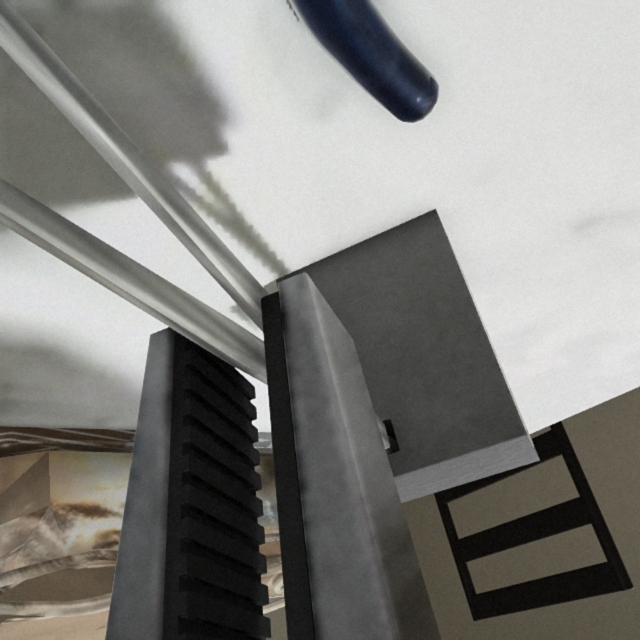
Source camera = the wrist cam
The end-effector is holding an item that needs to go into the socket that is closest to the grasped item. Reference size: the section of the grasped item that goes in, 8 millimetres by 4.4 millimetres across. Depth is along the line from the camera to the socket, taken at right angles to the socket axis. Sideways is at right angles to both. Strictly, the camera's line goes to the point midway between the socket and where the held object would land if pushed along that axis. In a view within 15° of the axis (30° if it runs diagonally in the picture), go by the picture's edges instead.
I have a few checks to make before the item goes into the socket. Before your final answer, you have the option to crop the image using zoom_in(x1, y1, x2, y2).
zoom_in(340, 360, 440, 460)
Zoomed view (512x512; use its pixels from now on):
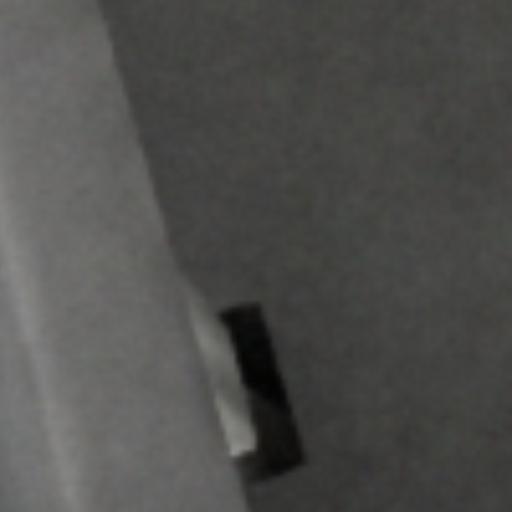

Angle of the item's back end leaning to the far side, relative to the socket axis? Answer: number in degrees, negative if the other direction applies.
+3
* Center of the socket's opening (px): (234, 397)
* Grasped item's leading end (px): (219, 397)
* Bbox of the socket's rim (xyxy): [163, 297, 307, 498]
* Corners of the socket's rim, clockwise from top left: (163, 331), (258, 297), (307, 465), (209, 498)
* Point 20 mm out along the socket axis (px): (100, 315)
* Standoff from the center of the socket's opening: 2.4 mm
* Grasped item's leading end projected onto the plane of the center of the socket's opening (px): (233, 406)
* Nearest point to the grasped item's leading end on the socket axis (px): (219, 388)
